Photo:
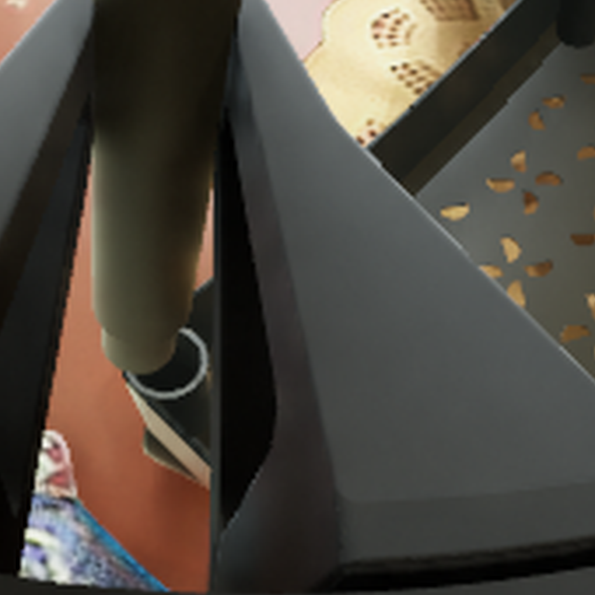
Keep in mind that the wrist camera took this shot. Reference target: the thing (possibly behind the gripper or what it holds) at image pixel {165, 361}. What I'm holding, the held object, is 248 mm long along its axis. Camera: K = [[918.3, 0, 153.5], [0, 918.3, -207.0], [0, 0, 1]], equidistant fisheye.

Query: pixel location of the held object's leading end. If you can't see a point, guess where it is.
(138, 343)
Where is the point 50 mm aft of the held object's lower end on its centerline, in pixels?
(150, 203)
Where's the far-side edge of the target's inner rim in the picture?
(157, 332)
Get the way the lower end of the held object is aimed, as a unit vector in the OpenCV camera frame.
[-0.05, 0.85, 0.52]
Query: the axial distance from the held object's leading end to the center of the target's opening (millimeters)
21.1 mm
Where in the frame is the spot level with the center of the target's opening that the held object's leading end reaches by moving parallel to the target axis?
(150, 381)
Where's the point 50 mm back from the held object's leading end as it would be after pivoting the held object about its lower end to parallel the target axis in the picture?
(99, 208)
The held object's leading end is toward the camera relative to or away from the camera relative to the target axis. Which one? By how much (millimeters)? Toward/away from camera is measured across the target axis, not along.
Toward, 3.8 mm
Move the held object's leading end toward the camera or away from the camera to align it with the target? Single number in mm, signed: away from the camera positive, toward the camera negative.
3.8
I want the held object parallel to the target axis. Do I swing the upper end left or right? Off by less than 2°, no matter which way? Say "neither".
Left
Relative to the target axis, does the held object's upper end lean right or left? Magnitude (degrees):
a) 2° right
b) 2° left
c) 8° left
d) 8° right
d
